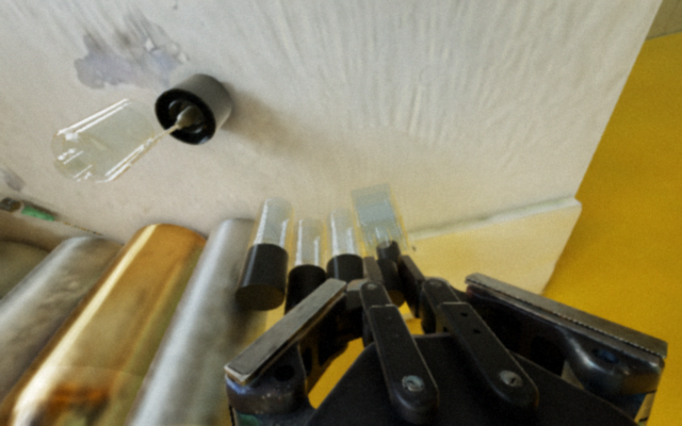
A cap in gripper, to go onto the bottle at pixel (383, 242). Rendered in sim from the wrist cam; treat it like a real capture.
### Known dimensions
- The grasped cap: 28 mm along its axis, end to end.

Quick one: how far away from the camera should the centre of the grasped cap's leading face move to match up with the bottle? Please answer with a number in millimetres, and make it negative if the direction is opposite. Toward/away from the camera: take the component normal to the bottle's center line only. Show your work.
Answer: Leading end at (382,268), bottle at (383,242)
Gap along the axis ≈ 18.0 mm
Pushed straight on, it lands at (377,249)
Its miss has a component of 5.2 px away from the camera
Scale that way ≈ 0.91 px/mm
Offset = 5.2 / 0.91 = 5.7 mm
So: -5.7
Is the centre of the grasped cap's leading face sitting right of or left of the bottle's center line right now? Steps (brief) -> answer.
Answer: Leading end at (382,268), bottle at (383,242)
Gap along the axis ≈ 18.0 mm
Pushed straight on, it lands at (377,249)
Its miss has a component of 7.6 px left
Scale that way ≈ 1.36 px/mm
Offset = 7.6 / 1.36 = 5.6 mm
So: left
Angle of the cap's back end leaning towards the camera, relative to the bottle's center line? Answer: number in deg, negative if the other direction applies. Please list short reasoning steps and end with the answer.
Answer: If it were straight, the cap would be seen about 53° from end-on
It's seen about 46° from end-on
Its back end leans 53 - 46 = 7° towards the camera, so its leading end points away from the camera
So: 7
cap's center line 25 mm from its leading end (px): (389,297)
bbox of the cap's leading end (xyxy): [368, 258, 396, 278]
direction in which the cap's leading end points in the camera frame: [-0.04, -0.53, 0.85]
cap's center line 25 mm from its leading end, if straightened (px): (390,300)
